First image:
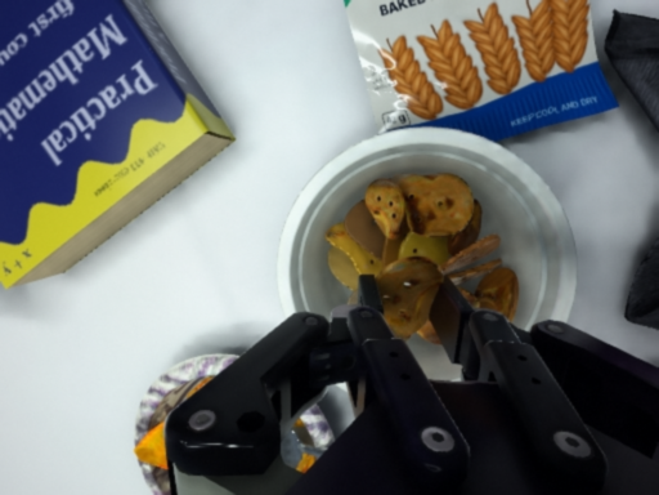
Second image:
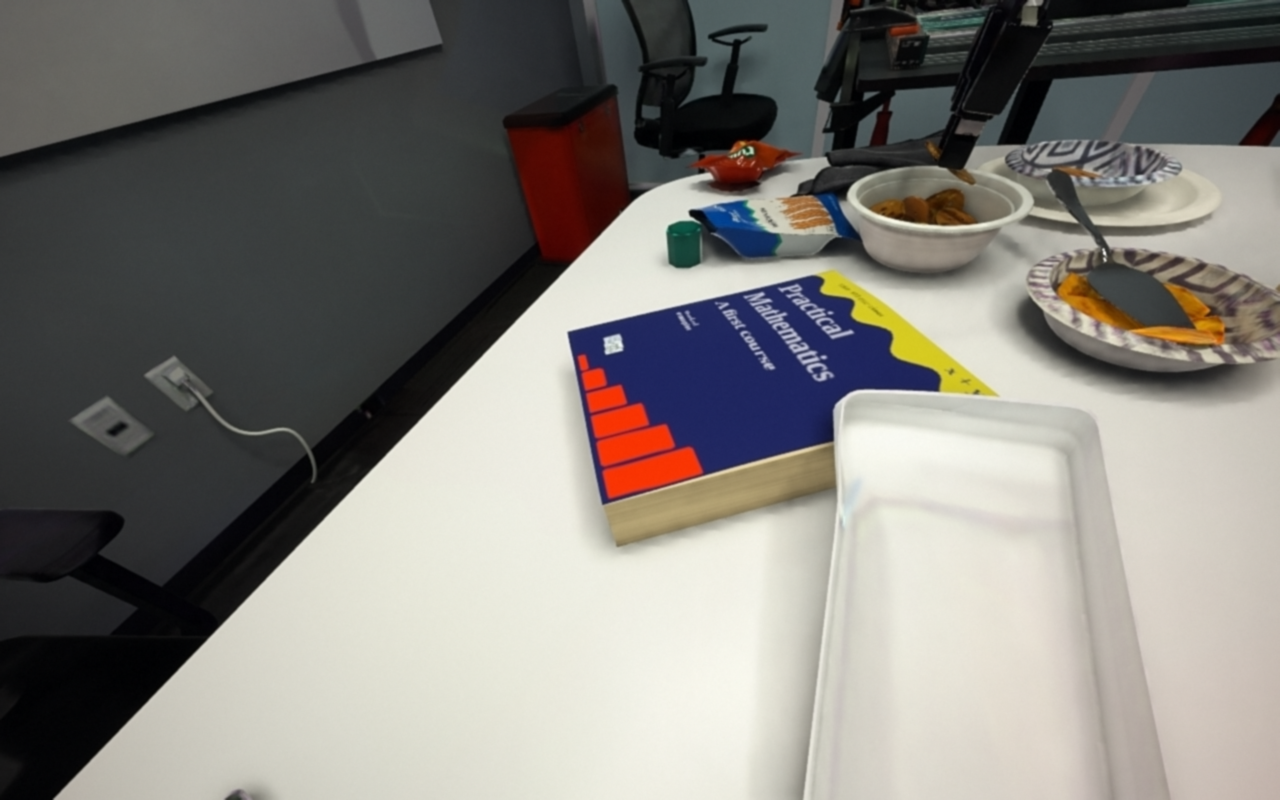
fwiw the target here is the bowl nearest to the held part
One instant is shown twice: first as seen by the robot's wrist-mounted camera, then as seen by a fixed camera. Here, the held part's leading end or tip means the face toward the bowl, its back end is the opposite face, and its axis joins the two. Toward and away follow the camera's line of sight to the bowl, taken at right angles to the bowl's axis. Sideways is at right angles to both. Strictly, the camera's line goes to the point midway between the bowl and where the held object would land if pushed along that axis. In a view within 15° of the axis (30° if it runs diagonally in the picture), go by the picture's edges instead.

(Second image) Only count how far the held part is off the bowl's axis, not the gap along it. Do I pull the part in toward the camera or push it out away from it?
Push it out away from the camera, 9.6 mm.
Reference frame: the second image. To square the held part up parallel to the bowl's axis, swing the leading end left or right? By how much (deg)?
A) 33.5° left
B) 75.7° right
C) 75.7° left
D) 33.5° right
D
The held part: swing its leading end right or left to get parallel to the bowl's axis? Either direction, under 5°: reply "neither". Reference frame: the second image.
Right
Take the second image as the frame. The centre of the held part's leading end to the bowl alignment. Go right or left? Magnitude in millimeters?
3.2 mm left
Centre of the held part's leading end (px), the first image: x=400, y=296
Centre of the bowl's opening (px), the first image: x=417, y=279
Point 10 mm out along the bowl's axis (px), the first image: x=419, y=284
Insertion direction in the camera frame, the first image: [0.15, -0.16, 0.98]
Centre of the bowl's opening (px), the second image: x=934, y=193
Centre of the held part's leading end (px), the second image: x=948, y=165
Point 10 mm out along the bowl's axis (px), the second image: x=938, y=183
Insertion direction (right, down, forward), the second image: [0.12, 0.71, 0.69]
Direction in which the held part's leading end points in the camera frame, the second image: [-0.42, 0.50, 0.76]
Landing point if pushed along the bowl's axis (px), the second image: x=937, y=197
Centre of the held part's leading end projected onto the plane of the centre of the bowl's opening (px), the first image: x=398, y=281
